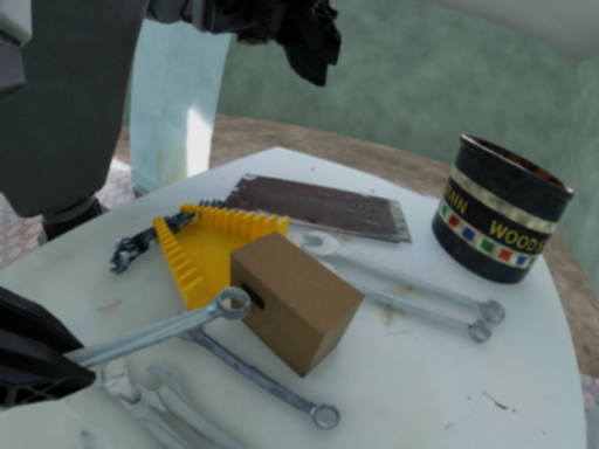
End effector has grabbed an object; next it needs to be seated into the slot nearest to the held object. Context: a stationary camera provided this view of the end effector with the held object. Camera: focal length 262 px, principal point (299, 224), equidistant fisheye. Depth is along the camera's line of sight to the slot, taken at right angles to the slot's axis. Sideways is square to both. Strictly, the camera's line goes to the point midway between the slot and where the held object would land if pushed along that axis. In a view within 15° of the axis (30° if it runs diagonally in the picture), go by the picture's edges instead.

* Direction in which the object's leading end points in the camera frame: [0.68, -0.18, 0.71]
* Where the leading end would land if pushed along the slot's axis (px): (251, 294)
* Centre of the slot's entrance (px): (252, 295)
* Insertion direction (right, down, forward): [0.67, -0.33, 0.67]
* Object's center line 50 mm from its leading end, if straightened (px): (164, 345)
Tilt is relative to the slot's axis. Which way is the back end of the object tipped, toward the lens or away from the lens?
Toward the lens
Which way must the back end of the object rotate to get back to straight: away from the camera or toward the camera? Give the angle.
Away from the camera, 5.3°
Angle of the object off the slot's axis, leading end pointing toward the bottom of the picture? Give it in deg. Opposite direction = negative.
7.3
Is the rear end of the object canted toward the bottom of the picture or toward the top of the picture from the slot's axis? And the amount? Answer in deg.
Up, 7.3°
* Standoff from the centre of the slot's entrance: 3.1 mm
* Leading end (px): (247, 297)
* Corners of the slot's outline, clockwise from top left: (241, 279), (264, 301), (263, 311), (241, 289)
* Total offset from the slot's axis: 0.7 mm
